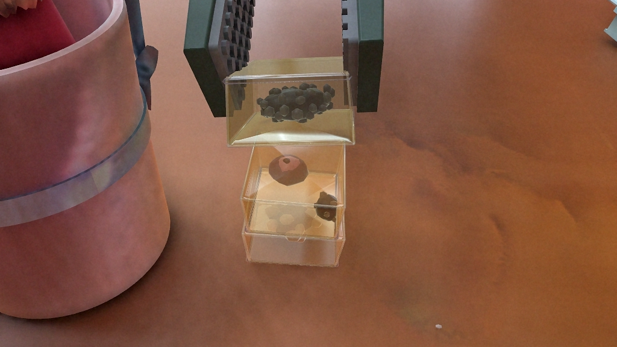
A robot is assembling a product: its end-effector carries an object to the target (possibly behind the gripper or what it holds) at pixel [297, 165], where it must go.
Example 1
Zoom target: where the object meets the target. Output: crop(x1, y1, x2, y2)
crop(90, 40, 390, 340)
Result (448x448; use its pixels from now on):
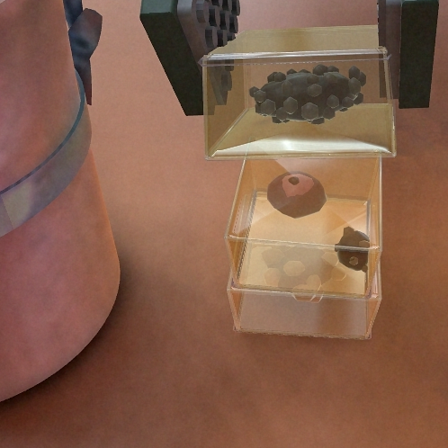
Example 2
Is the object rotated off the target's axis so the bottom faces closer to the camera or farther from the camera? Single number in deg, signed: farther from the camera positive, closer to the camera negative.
-21
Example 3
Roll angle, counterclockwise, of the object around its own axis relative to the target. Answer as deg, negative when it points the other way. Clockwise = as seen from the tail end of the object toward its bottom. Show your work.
Across its bottom, its midline runs from (227, 133) to (396, 129)
Matched to the target, that would run from (227, 133) to (395, 128)
So it's rolled about 2° clockwise
So: -2
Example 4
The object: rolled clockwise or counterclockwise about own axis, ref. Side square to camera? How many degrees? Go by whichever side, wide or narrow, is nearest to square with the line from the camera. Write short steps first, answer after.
Across its bottom, its midline runs from (227, 133) to (396, 129)
Square to the camera, that would run from (225, 136) to (395, 126)
So it's rolled about 8° clockwise
So: 8° clockwise
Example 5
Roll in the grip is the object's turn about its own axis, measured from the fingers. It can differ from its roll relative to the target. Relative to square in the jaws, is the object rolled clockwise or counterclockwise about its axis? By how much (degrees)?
1° clockwise
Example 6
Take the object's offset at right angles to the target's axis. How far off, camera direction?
6.8 mm too close to the camera.
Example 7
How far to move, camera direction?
6.8 mm away from the camera.
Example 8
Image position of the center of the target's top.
(309, 188)
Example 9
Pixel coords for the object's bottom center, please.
(310, 131)
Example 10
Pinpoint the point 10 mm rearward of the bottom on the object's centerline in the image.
(307, 73)
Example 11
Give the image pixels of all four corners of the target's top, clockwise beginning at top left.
(248, 135), (383, 146), (383, 252), (221, 239)
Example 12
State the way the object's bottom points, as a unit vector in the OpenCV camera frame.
[0.05, 0.93, 0.37]
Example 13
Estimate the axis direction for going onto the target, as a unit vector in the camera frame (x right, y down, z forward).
[-0.06, 0.74, 0.67]
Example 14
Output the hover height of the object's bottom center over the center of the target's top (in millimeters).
19.2
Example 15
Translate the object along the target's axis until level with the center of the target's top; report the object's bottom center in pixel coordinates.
(306, 211)
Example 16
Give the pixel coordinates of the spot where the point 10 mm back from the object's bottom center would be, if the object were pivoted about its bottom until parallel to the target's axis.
(313, 81)
